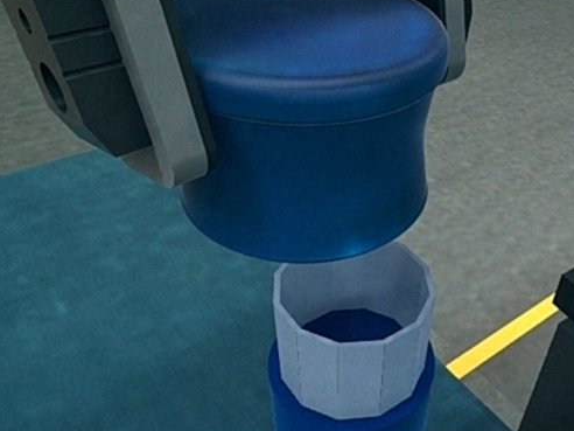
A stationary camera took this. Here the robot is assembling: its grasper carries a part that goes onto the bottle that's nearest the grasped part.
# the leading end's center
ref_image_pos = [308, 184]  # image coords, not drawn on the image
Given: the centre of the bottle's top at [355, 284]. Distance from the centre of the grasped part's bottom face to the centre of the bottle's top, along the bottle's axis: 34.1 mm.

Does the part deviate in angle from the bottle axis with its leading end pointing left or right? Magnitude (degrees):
0°
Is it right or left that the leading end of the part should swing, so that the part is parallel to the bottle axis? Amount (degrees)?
0°
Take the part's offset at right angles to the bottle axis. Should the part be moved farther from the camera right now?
Yes
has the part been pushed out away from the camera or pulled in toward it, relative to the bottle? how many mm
pulled in toward the camera, 6.0 mm
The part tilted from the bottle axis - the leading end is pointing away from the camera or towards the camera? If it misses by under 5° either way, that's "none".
none
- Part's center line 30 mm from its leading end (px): [301, 30]
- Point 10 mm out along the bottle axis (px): [355, 254]
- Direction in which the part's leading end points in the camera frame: [-0.10, 0.75, 0.66]
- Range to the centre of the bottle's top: 14.3 cm
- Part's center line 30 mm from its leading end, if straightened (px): [302, 31]
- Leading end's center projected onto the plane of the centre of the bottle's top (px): [313, 303]
